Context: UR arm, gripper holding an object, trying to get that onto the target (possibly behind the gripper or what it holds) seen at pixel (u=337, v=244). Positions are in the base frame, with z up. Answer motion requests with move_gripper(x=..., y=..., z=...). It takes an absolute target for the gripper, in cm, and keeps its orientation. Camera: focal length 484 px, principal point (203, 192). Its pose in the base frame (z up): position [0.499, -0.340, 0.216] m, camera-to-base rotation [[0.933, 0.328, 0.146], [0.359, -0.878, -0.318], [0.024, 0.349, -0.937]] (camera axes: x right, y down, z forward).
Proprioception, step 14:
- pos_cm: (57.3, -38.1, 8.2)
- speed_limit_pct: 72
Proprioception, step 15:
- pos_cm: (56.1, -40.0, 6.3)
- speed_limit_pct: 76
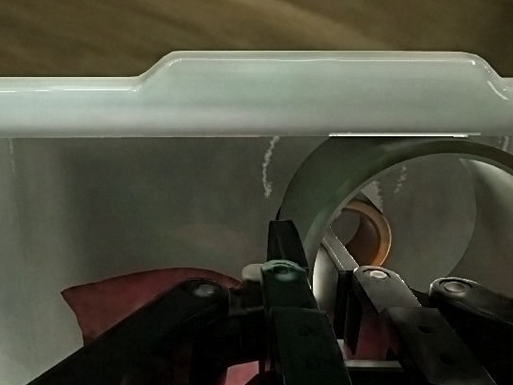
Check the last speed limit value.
76%
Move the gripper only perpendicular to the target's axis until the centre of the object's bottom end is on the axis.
move_gripper(x=55.3, y=-41.8, z=6.3)
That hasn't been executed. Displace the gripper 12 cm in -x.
move_gripper(x=44.1, y=-40.0, z=6.3)
